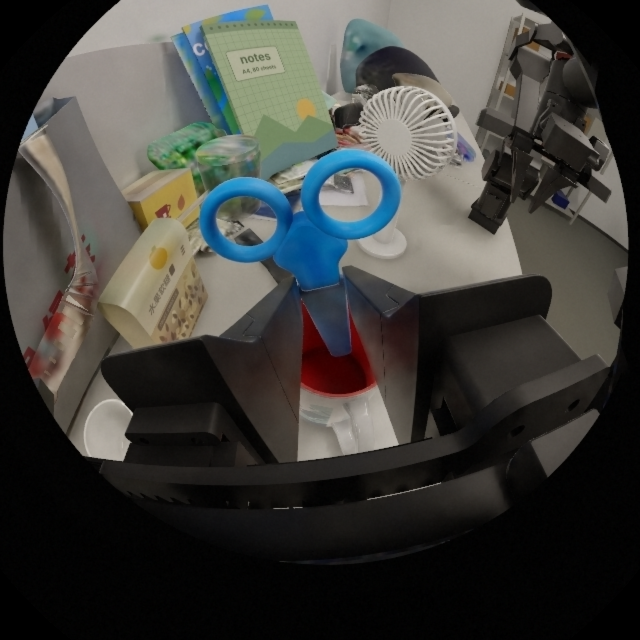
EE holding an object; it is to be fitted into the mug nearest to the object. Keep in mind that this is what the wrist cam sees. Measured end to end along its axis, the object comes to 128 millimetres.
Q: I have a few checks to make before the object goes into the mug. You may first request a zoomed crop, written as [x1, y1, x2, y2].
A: [220, 290, 440, 510]
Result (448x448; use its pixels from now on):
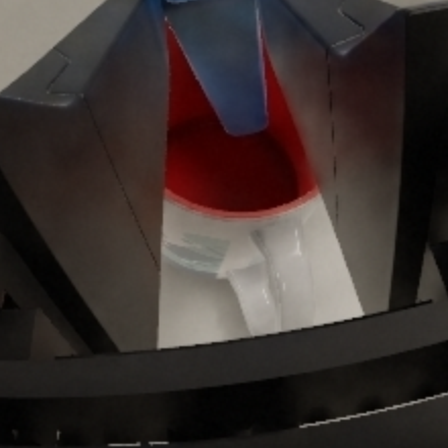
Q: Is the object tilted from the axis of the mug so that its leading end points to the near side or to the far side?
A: far side
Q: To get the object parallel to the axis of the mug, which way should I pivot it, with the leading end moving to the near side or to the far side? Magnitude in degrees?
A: 6 deg to the near side
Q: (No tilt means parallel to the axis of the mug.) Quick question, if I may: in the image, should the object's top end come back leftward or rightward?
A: It should come back 13° rightward.
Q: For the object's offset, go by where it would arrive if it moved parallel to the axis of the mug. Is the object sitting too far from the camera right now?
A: No
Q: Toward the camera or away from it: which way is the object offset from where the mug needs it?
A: Toward
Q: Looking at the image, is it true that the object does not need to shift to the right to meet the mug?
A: Yes
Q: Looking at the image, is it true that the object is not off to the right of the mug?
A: No
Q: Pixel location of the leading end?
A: (247, 126)
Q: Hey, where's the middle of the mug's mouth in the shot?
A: (238, 96)
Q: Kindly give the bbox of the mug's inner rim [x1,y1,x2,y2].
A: [118, 2, 354, 211]
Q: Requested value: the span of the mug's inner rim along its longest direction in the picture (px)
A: 238
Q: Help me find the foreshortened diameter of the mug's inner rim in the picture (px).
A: 207
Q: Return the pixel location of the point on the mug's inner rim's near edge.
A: (209, 208)
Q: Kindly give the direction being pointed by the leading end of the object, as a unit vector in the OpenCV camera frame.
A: [0.19, 0.50, 0.85]
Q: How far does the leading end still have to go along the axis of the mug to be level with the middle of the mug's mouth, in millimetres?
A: 0.6 mm
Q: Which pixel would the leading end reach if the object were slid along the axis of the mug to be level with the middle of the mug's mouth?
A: (247, 127)
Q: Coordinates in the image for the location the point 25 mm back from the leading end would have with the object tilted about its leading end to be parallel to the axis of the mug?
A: (258, 86)
